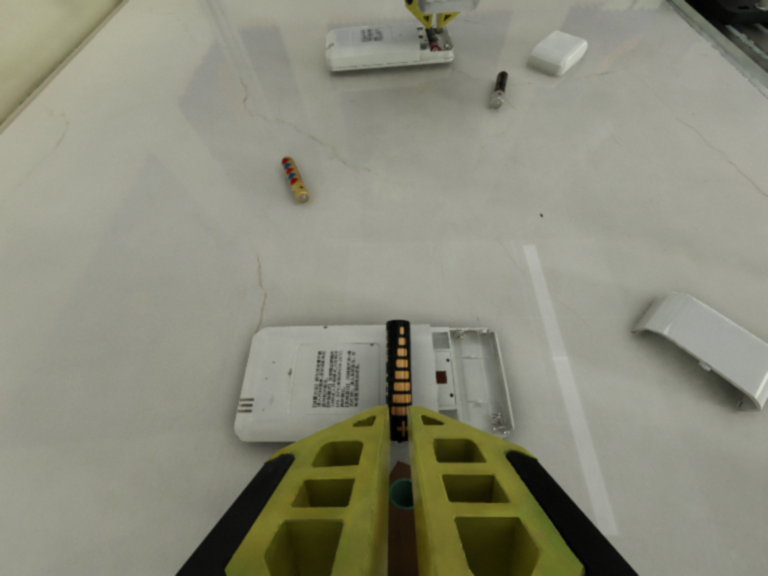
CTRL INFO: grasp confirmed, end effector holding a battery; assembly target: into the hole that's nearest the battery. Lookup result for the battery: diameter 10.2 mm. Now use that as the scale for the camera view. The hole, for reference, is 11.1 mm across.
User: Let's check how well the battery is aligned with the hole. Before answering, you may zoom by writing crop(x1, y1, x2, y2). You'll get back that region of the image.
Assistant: crop(240, 316, 500, 576)
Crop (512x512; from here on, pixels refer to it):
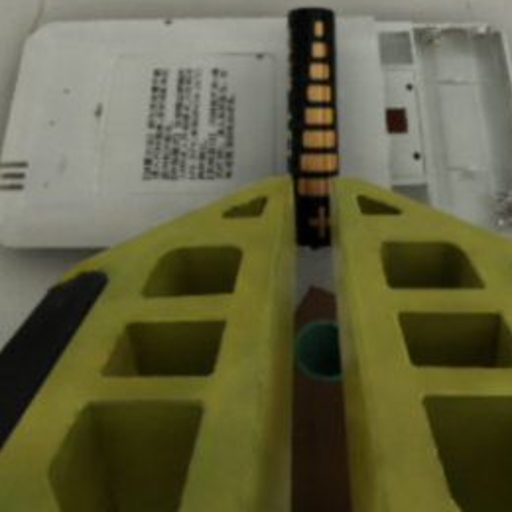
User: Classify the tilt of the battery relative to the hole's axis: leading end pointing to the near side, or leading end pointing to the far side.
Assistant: Near side
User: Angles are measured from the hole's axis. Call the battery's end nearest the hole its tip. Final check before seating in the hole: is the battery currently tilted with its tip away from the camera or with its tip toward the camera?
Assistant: It is tilted with its tip 24° toward the camera.
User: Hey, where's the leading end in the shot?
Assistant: (313, 248)
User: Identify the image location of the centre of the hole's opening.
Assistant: (326, 348)
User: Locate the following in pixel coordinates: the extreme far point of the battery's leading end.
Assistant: (314, 242)
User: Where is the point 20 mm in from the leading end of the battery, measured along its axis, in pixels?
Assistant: (312, 134)
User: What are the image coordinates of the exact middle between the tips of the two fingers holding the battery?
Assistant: (313, 189)
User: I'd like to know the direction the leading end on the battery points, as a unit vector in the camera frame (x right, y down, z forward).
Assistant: [-0.01, 0.95, -0.31]
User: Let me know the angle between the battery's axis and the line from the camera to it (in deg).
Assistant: 78
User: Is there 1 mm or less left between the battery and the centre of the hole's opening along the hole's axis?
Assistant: No
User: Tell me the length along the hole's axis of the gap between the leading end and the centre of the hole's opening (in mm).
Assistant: 21
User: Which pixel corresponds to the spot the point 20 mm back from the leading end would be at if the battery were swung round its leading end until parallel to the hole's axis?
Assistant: (312, 146)
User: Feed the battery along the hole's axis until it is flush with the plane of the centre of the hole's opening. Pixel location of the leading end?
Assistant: (315, 348)
